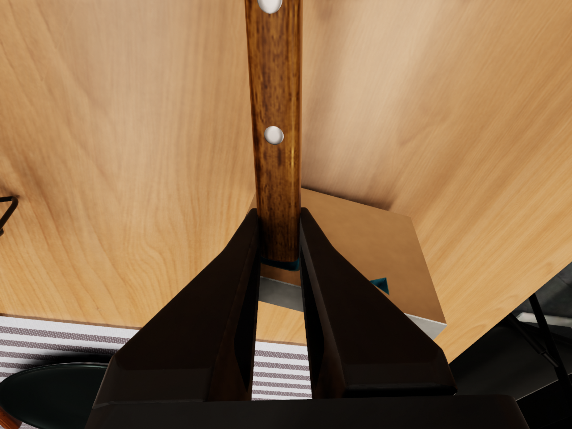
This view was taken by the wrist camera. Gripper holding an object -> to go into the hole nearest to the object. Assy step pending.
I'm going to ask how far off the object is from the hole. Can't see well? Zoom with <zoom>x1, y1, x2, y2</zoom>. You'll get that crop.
<zoom>200, 130, 380, 310</zoom>
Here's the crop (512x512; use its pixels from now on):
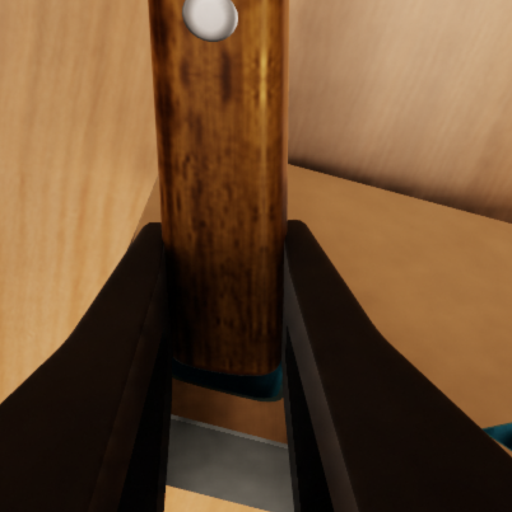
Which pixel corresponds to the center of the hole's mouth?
(224, 363)
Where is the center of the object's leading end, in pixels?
(228, 359)
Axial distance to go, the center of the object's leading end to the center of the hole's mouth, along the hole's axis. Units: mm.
3 mm
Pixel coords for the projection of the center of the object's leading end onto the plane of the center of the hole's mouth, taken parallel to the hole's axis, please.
(224, 371)
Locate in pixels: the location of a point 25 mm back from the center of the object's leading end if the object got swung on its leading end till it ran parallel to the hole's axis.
(267, 229)
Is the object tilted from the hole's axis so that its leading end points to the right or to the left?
right
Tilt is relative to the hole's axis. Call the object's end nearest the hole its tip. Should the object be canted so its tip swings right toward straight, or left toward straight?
Left
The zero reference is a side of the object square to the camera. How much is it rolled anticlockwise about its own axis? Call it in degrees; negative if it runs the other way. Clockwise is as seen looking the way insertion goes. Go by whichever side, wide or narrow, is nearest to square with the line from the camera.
-13.2
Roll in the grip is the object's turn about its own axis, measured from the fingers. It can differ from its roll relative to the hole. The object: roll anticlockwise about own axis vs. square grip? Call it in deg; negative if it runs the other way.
-12.5
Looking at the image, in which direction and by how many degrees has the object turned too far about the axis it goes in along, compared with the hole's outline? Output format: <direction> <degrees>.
clockwise 3.4
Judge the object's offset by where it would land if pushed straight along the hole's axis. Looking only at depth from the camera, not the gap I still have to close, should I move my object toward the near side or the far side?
Toward the far side.
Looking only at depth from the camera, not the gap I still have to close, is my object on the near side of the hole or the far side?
It's on the near side.
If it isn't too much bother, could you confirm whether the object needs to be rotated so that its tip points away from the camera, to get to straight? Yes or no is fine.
No
